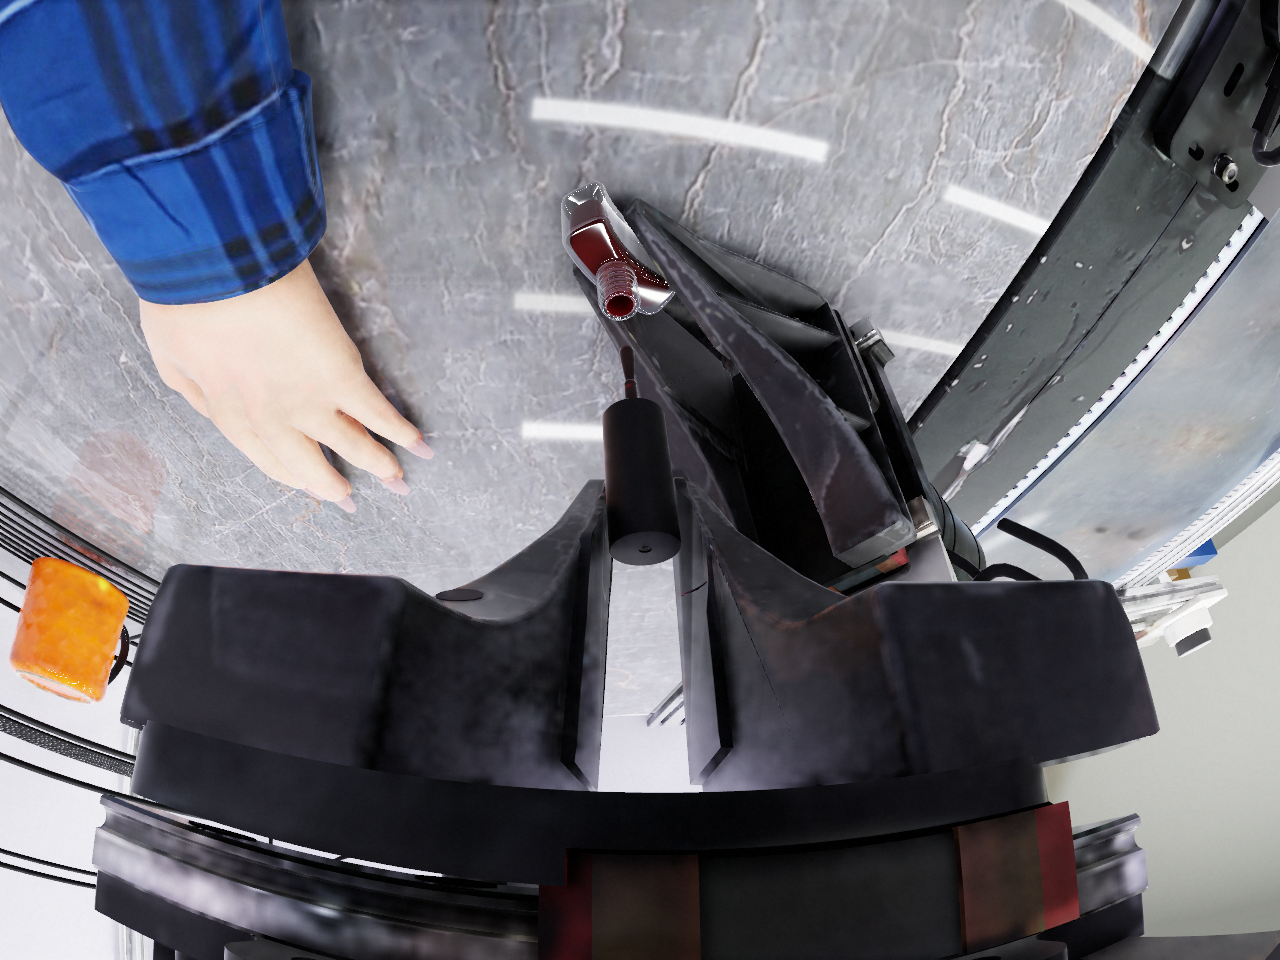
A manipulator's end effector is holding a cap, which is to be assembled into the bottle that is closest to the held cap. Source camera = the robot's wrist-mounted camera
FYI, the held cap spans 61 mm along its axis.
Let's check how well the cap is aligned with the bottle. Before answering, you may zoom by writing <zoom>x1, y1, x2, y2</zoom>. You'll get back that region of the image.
<zoom>540, 260, 730, 450</zoom>
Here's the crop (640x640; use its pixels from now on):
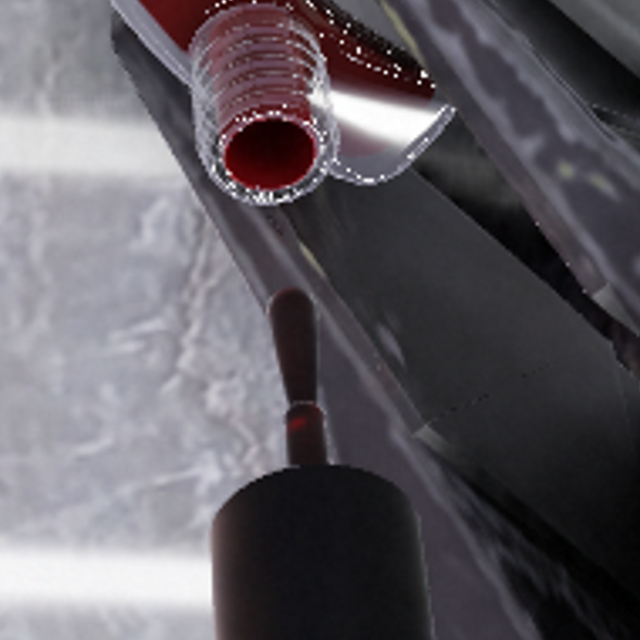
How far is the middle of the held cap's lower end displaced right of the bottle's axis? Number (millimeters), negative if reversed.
0.5
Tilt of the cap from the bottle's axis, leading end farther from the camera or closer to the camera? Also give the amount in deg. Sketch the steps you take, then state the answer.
If it were straight, the cap would be seen about 43° from end-on
It's seen about 42° from end-on
Its back end leans 43 - 42 = 1° closer to the camera, so its leading end points farther from the camera
Answer: farther, 1°
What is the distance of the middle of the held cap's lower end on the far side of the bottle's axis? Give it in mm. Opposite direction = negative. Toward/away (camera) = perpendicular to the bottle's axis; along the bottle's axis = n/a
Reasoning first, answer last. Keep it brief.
Leading end at (291, 299), bottle at (270, 155)
Gap along the axis ≈ 14.3 mm
Pushed straight in, it lands at (278, 185)
Its miss has a component of 31.4 px farther from the camera
Scale that way ≈ 9.12 px/mm
Offset = 31.4 / 9.12 = 3.4 mm
Answer: 3.4
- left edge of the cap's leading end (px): (266, 302)
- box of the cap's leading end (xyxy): [267, 282, 315, 317]
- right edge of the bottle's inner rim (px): (314, 150)
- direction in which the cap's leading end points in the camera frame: [-0.08, -0.81, 0.58]
